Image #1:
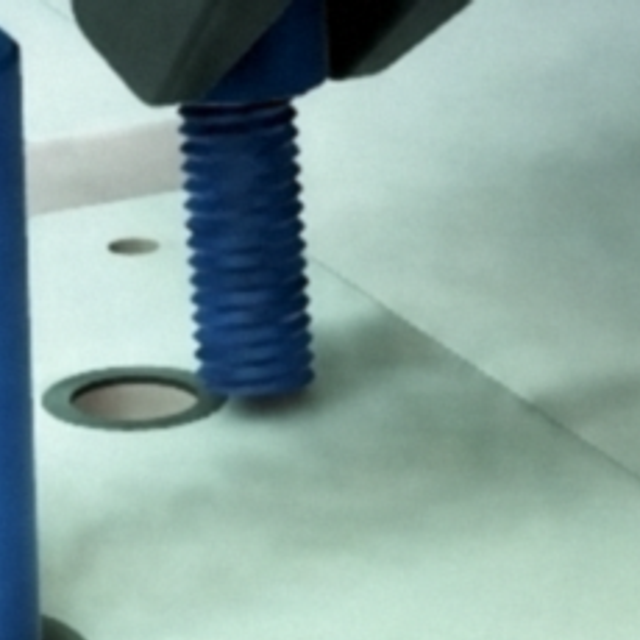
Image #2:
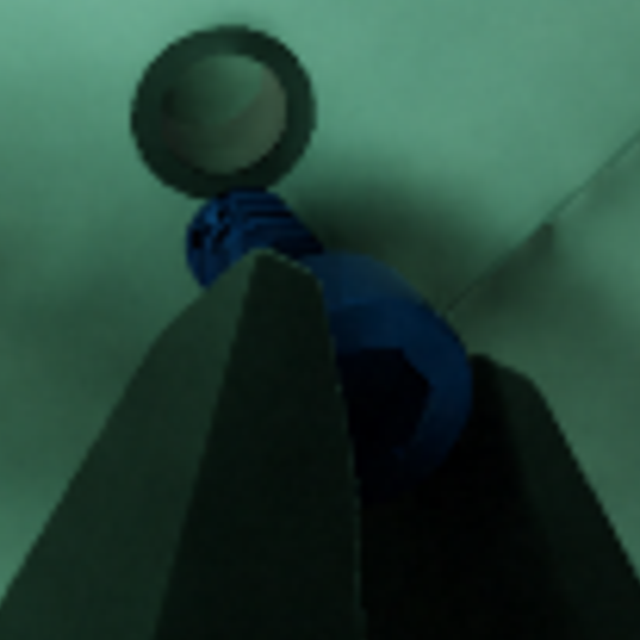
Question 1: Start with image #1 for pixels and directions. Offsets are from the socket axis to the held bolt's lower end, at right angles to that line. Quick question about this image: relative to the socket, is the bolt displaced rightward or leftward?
It's displaced rightward.
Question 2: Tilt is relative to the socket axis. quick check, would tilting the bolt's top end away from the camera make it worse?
yes
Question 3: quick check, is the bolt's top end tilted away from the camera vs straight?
yes
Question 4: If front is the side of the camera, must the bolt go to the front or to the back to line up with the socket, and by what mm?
To the back, 2.1 mm.
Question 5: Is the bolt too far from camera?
No
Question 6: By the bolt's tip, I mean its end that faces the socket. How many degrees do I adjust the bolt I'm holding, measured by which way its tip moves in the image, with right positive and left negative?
-2.5°
